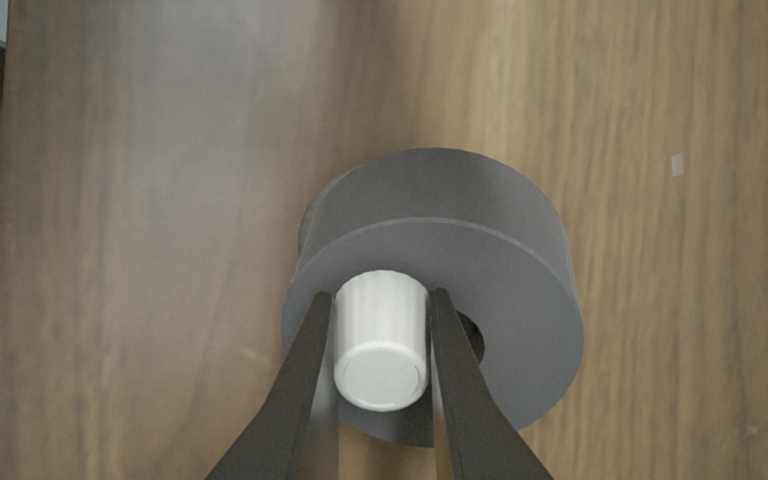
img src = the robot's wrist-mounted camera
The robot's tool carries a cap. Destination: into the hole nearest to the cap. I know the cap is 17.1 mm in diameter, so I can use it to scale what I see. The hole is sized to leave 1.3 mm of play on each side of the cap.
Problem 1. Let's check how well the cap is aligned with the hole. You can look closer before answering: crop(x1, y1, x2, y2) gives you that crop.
crop(170, 90, 560, 480)
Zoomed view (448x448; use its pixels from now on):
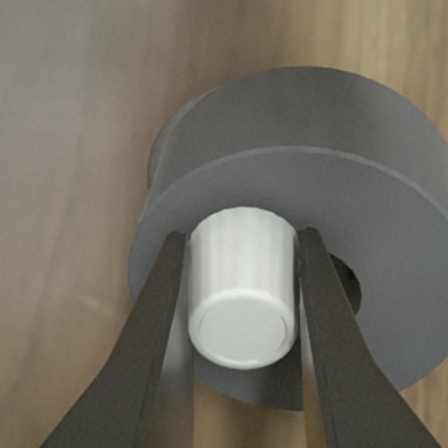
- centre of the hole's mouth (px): (297, 295)
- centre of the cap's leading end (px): (244, 251)
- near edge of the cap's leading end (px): (249, 204)
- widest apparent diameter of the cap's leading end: 115 px
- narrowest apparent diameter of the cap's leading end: 89 px
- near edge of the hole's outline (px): (304, 245)
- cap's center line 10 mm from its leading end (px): (243, 296)
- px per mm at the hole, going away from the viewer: 4.8
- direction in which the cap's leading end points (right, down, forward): [0.01, -0.56, 0.83]
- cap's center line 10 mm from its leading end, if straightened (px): (237, 296)
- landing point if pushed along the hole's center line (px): (246, 243)
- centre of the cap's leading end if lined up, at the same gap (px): (297, 303)
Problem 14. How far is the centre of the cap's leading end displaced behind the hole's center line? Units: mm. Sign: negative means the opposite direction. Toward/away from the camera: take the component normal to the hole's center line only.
-9.1
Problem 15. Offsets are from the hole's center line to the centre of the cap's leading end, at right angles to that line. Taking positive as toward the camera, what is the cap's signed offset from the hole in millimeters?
+9.1 mm
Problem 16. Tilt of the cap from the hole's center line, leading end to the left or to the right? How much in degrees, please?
left, 5 degrees
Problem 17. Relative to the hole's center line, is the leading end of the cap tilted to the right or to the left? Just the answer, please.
left
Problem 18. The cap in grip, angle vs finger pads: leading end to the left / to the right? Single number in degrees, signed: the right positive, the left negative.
0
